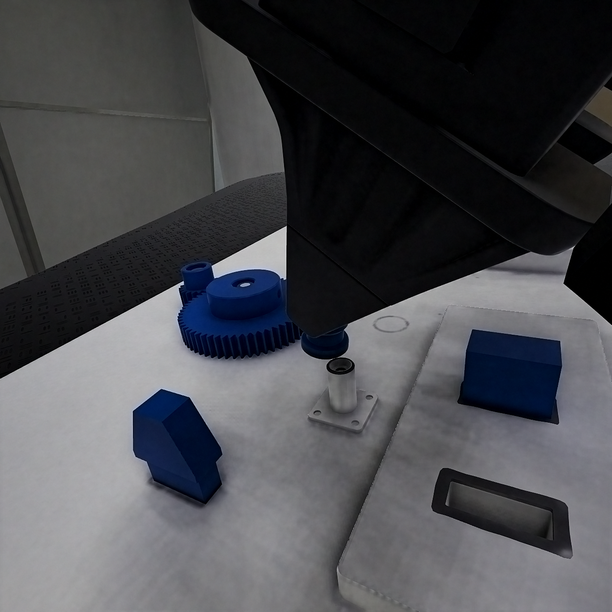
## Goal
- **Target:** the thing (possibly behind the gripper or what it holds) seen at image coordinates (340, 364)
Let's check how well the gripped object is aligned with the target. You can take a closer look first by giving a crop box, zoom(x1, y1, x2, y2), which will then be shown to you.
zoom(270, 300, 370, 400)
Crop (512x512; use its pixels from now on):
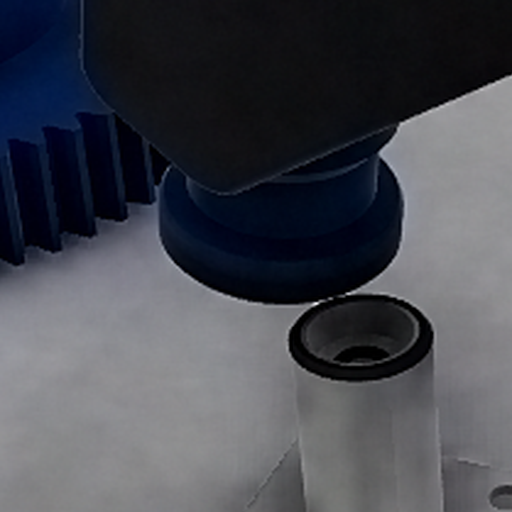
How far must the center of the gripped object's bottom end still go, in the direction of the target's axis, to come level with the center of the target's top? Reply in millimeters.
2.7 mm
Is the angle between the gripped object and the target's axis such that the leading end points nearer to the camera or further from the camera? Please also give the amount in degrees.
6.0° further
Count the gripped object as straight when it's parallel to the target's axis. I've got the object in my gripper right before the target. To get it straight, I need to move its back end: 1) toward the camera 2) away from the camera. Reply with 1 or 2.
2
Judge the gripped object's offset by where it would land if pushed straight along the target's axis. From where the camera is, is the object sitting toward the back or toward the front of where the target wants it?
back
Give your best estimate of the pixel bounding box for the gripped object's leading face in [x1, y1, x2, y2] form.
[158, 162, 400, 309]
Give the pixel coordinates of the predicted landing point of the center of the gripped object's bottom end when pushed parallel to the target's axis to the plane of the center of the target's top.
x=283, y=269
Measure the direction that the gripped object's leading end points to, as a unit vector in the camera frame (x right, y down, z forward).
[-0.01, 0.85, 0.52]
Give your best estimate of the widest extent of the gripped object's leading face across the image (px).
243
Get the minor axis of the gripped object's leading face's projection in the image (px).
146
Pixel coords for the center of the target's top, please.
x=359, y=330
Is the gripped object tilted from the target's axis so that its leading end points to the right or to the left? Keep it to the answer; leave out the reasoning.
Left
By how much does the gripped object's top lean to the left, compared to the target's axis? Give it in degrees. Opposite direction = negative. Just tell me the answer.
-6.5
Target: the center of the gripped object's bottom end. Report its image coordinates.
x=279, y=232
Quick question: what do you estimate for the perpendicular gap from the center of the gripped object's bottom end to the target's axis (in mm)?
8.4
